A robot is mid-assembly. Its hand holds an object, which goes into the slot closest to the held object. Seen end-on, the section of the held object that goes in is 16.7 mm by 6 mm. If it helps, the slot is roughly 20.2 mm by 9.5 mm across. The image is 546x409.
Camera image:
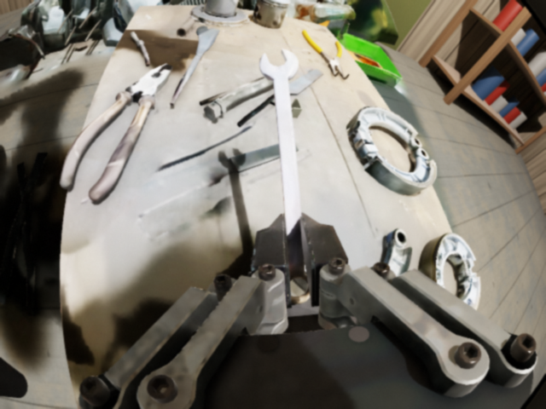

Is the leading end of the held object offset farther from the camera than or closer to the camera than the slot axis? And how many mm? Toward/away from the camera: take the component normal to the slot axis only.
2 mm closer
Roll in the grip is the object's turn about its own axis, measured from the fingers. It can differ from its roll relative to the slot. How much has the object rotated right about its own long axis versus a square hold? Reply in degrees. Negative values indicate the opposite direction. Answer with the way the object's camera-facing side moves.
+4
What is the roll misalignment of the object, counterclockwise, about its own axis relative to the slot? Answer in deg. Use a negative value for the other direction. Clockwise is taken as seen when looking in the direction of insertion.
+3
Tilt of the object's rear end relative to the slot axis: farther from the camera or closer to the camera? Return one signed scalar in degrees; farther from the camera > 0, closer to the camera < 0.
-1
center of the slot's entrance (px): (297, 301)
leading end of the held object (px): (297, 302)
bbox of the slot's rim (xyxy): [278, 297, 317, 306]
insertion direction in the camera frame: [0.08, 0.99, -0.08]
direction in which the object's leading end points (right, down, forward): [0.06, 1.00, -0.07]
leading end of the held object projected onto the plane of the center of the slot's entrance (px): (297, 302)
